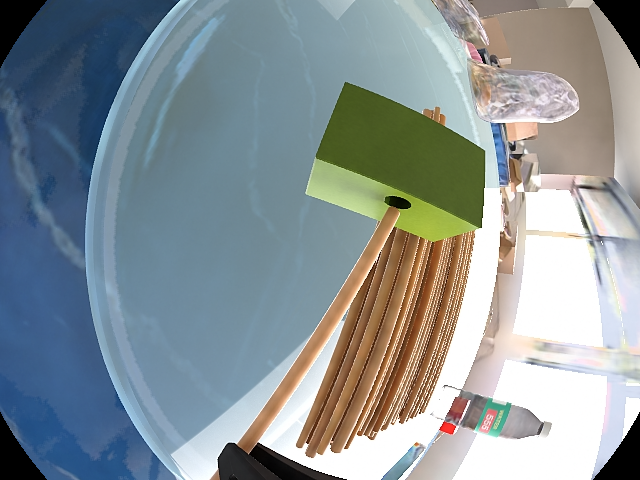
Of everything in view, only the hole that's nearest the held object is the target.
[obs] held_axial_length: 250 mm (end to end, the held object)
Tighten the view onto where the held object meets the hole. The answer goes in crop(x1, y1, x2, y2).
crop(320, 180, 440, 300)
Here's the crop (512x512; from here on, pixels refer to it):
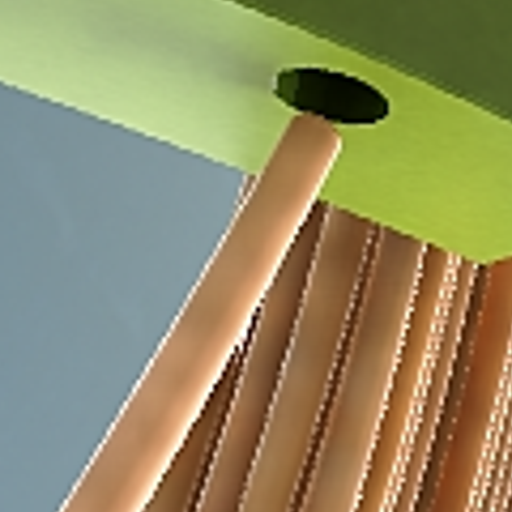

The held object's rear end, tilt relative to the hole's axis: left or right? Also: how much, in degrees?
14° left

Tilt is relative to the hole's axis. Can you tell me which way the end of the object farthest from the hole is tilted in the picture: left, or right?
Left

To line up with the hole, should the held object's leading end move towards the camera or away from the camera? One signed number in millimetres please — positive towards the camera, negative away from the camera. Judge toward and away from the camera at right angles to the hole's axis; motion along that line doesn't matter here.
0.2

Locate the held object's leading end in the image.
[320, 124]

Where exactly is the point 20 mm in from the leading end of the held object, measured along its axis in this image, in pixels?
[215, 315]

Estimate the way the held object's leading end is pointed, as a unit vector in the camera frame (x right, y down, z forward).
[0.52, -0.85, 0.13]

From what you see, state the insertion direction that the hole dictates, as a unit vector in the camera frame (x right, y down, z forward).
[0.30, -0.93, 0.19]

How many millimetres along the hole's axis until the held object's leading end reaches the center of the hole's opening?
2.7 mm

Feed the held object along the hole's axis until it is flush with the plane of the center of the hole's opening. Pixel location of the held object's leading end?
[326, 97]

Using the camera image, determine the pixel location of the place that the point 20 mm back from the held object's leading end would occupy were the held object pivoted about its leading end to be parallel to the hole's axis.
[267, 336]
